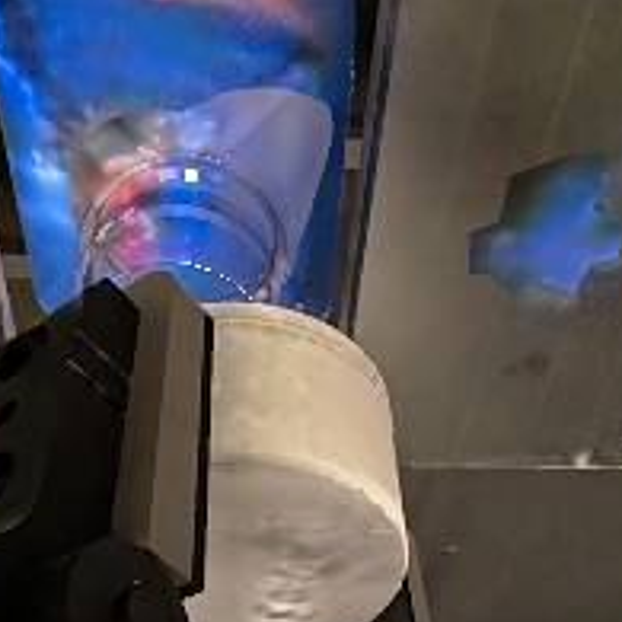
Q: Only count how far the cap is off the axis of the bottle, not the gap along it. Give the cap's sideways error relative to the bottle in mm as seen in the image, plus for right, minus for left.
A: +8.5 mm

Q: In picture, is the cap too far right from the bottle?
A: Yes

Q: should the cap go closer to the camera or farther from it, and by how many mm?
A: farther from the camera, 12.7 mm

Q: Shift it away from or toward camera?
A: Away
